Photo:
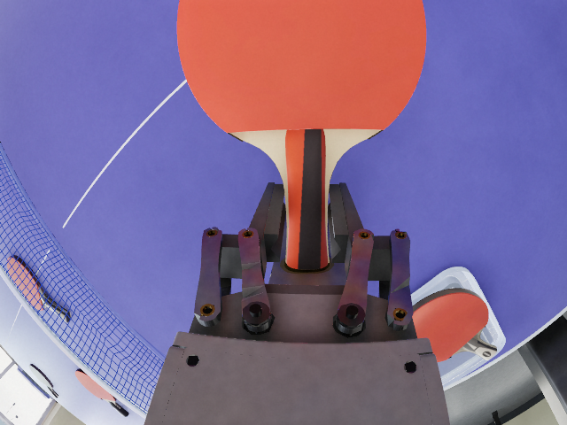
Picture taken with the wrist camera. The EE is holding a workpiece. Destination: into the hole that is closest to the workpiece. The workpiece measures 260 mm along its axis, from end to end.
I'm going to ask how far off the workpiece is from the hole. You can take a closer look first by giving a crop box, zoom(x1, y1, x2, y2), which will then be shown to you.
zoom(210, 90, 410, 290)
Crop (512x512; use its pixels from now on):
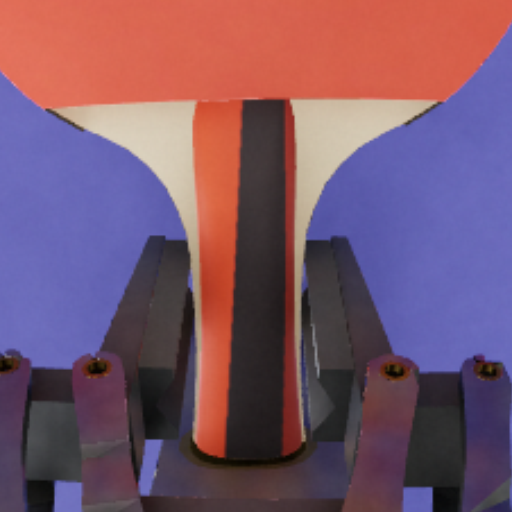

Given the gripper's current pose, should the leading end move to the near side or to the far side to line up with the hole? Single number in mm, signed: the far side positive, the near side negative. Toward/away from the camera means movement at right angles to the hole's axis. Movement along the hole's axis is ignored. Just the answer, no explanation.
0

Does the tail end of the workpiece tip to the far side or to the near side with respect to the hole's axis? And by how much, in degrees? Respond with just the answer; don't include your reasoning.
Near side, 6°

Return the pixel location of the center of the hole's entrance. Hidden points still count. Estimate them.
(248, 442)

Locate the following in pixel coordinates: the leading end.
(249, 436)

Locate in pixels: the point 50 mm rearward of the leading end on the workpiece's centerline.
(247, 290)

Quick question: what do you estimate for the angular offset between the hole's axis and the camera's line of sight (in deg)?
58°

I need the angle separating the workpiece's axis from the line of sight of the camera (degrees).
52°

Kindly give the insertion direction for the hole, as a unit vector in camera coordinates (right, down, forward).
[0.06, 0.93, 0.37]

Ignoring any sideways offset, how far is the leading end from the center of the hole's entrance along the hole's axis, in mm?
2 mm

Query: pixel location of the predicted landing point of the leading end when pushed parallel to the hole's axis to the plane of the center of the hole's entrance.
(249, 442)

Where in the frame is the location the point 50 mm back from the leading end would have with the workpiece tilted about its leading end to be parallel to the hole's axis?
(244, 283)
